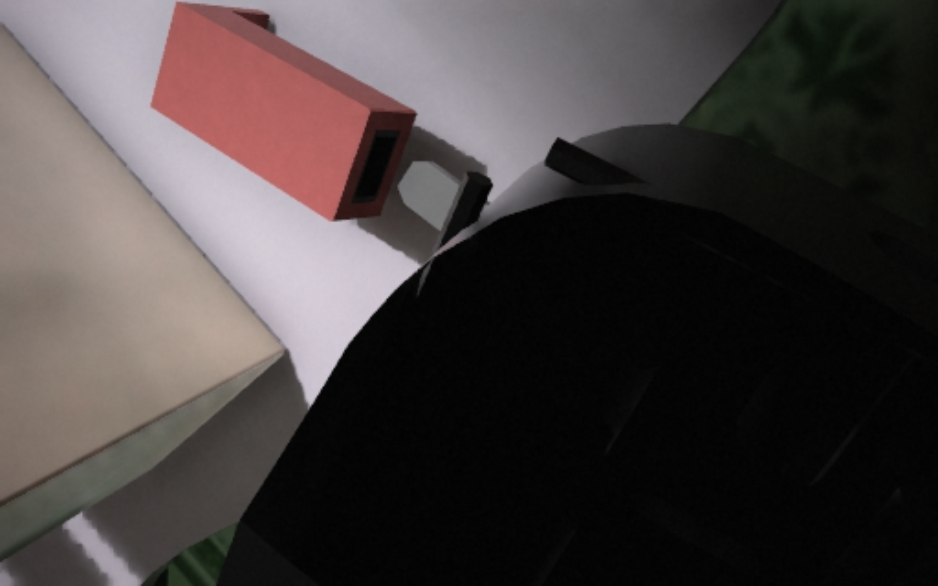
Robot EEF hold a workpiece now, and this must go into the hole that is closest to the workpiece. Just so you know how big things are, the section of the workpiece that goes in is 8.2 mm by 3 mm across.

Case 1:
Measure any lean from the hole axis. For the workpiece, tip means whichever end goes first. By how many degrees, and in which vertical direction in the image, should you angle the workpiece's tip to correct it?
6° down
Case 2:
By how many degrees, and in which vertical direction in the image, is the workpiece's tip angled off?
6° up
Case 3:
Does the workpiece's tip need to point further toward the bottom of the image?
Yes
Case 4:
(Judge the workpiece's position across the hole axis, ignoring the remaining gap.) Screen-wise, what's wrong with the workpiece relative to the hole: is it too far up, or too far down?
It's too far up on the screen.
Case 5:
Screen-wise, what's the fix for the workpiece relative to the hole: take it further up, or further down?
Take it further down on the screen.
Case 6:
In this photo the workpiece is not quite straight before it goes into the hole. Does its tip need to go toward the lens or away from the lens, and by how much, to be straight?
Away from the lens, 4°
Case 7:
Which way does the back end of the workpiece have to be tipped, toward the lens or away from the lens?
Toward the lens
